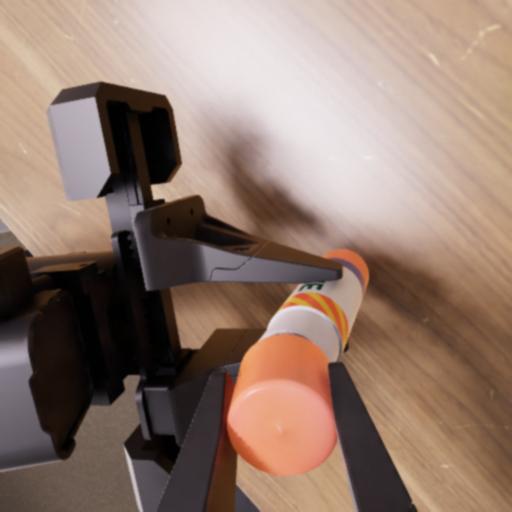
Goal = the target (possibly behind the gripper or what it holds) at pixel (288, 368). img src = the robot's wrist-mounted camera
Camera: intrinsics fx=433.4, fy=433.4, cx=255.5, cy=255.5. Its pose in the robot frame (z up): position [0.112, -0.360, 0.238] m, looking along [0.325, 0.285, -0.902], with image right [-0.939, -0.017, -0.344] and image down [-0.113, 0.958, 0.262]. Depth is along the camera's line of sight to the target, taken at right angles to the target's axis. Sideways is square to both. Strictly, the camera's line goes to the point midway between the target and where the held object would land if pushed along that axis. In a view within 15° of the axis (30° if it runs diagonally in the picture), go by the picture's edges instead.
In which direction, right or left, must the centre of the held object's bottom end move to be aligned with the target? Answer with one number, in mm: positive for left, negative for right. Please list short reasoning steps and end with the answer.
Leading end at (285, 376), target at (288, 368)
Gap along the axis ≈ 4.8 mm
Pushed straight on, it lands at (290, 368)
Its miss has a component of 1.5 px right
Scale that way ≈ 3.35 px/mm
Offset = 1.5 / 3.35 = 0.4 mm
=> 0.4

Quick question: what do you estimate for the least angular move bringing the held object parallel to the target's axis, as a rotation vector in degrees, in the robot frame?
[-1, 14, 0]

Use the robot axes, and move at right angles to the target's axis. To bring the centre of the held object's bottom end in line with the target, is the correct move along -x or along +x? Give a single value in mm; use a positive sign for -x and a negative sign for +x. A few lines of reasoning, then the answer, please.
Move right ≈ -0.4 mm, along [-0.92, 0.39, 0.00]
Move to the far side ≈ 0.2 mm, along [0.39, 0.92, 0.00]
x: -0.4 × -0.92 + 0.2 × 0.39 = 0.4 mm
=> -0.4

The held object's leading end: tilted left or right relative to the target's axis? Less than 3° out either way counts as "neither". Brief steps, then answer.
Leading end at (285, 376)
20 mm back along its center line: (282, 419)
If it were straight, that would be at (263, 417)
The difference has a component of 17.7 px right
At about 4.08 px/mm, that's 17.7 / 4.08 = 4.3 mm
Its rear end leans asin(4.3 / 20) = 12° that way, so its leading end points left
=> left

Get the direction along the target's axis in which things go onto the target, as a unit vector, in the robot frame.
[0.00, 0.00, -1.00]

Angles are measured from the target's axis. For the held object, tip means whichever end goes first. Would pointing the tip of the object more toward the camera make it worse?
No

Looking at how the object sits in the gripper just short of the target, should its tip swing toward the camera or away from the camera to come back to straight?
Its tip should swing 7° toward the camera.

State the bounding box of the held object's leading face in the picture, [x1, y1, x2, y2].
[239, 334, 332, 416]

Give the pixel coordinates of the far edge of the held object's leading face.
(267, 412)

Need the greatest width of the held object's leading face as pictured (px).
94 px

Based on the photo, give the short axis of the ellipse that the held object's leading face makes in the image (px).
82 px

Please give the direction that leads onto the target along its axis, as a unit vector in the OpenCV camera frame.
[0.34, -0.26, 0.90]

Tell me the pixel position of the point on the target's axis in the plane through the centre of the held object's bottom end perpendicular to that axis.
(284, 376)
